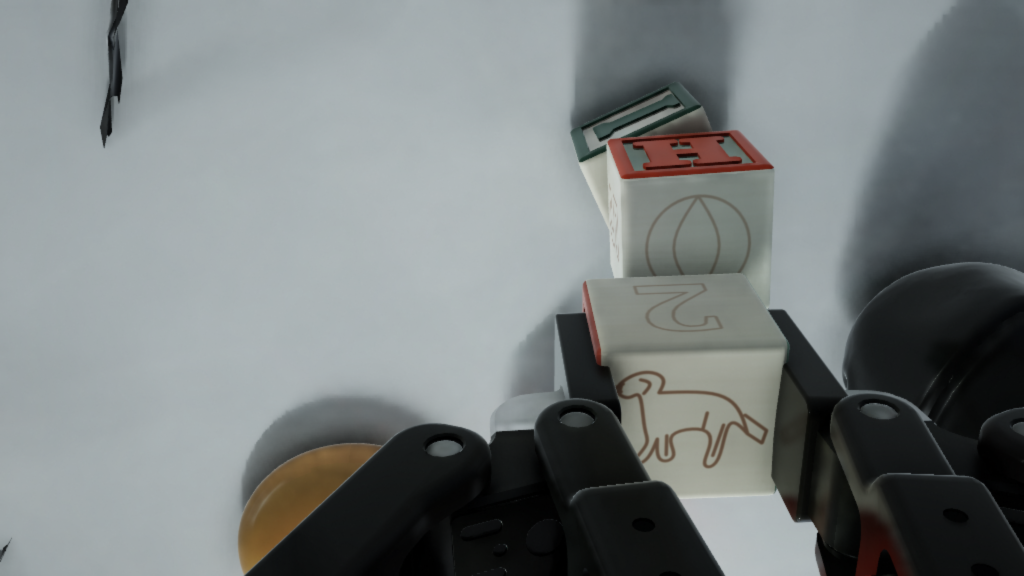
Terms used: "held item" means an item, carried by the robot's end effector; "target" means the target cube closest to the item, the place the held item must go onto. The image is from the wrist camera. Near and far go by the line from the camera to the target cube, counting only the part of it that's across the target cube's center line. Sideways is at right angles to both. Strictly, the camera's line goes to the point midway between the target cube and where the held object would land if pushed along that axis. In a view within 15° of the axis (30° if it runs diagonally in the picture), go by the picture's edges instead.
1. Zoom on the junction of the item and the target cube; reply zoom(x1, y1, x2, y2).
zoom(470, 126, 920, 576)
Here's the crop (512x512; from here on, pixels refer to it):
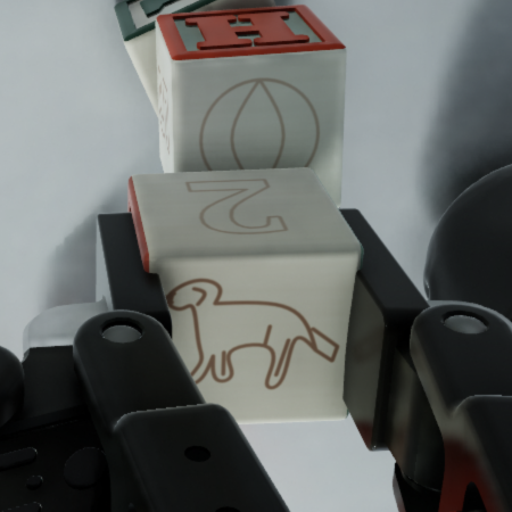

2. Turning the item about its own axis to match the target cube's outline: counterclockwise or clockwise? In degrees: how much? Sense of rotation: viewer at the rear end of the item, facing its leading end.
2.1° counterclockwise

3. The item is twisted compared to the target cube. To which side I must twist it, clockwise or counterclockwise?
Counterclockwise

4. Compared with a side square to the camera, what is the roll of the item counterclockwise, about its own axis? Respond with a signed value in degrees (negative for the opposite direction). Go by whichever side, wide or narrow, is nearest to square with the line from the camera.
-20.0

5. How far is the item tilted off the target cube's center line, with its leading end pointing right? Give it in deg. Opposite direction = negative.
-0.9

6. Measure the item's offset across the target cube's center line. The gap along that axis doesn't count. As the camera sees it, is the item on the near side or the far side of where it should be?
the far side

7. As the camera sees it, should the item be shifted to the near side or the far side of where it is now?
the near side

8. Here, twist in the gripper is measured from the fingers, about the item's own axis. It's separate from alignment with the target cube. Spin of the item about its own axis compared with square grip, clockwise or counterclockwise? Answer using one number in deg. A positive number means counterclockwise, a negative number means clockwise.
0.9
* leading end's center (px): (217, 248)
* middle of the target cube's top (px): (259, 137)
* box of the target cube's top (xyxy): [170, 44, 349, 224]
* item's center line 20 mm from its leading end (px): (239, 305)
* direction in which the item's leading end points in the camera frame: [-0.02, -0.38, 0.92]
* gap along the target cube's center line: 9.2 mm
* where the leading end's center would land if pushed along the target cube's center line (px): (209, 225)
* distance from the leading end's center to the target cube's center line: 18.4 mm
